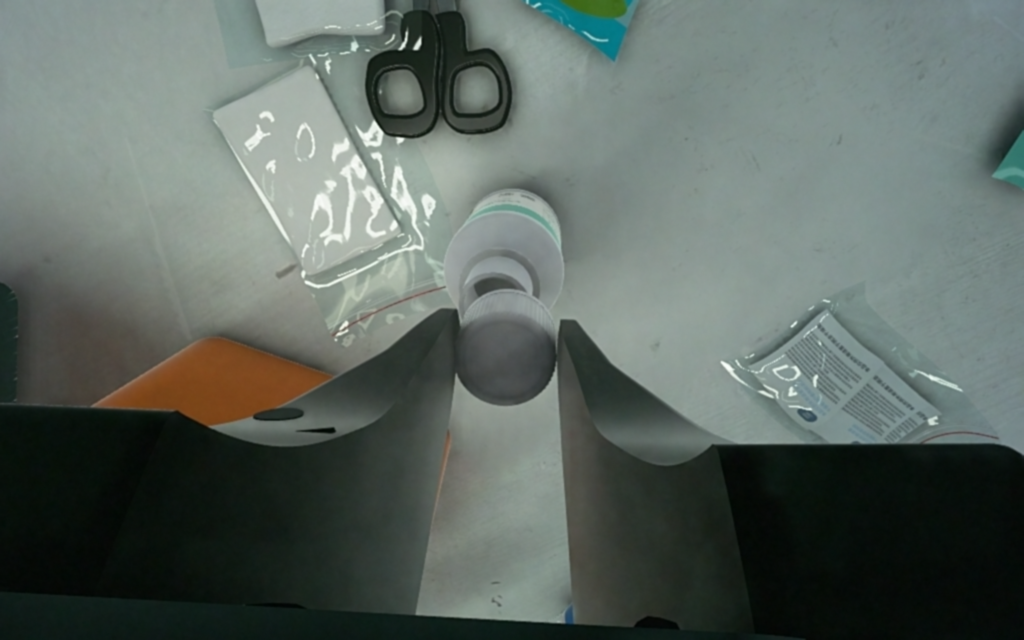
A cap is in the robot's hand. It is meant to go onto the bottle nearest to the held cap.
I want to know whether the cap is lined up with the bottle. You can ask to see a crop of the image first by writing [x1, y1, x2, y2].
[410, 200, 600, 390]
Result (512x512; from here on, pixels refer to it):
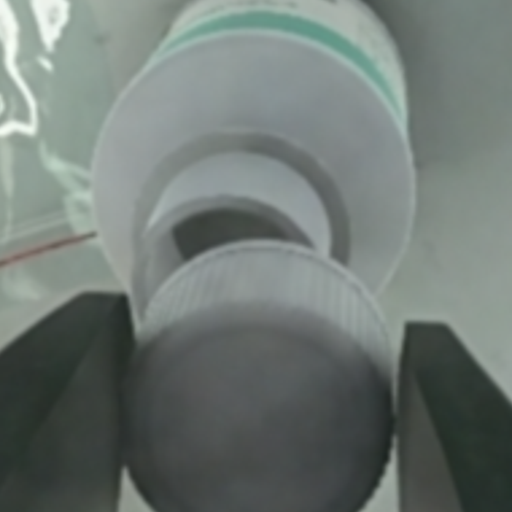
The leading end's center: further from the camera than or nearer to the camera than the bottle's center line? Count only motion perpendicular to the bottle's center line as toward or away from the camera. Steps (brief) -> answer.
Leading end at (264, 363), bottle at (227, 288)
Gap along the axis ≈ 12.4 mm
Pushed straight on, it lands at (271, 321)
Its miss has a component of 22.5 px further from the camera
Scale that way ≈ 7.98 px/mm
Offset = 22.5 / 7.98 = 2.8 mm
Final answer: Further
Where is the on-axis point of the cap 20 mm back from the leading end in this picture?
(254, 433)
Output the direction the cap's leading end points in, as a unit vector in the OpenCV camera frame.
[0.04, -0.32, 0.95]
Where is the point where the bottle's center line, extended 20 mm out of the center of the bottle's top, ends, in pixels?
(209, 355)
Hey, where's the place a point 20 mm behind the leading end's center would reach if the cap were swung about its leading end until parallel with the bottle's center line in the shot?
(250, 444)
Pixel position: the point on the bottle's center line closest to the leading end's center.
(217, 328)
